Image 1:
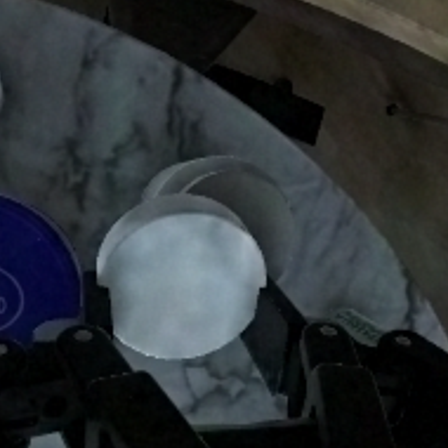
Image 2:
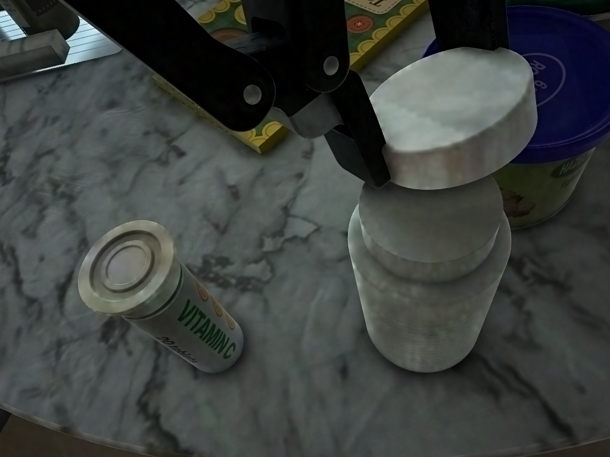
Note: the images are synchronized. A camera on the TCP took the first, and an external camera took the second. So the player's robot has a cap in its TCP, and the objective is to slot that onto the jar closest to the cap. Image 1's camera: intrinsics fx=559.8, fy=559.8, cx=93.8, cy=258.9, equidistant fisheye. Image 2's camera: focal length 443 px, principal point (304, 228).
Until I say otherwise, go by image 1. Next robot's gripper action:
Swing the cap's back end 4° left and 17° up in the image, pivoting on its leading end. Shift the cap 19 mm right and 9 mm up in the image. Then push it straight on.
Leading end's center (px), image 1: (176, 268)
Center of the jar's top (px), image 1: (233, 236)
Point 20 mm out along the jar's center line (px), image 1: (248, 244)
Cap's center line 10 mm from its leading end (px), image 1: (182, 284)
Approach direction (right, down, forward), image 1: [0.03, -0.14, 0.99]
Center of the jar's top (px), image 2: (428, 201)
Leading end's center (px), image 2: (449, 132)
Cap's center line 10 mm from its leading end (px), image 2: (441, 105)
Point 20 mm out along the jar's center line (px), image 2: (431, 155)
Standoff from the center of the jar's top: 8 mm
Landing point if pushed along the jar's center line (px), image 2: (447, 149)
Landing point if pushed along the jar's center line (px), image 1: (174, 264)
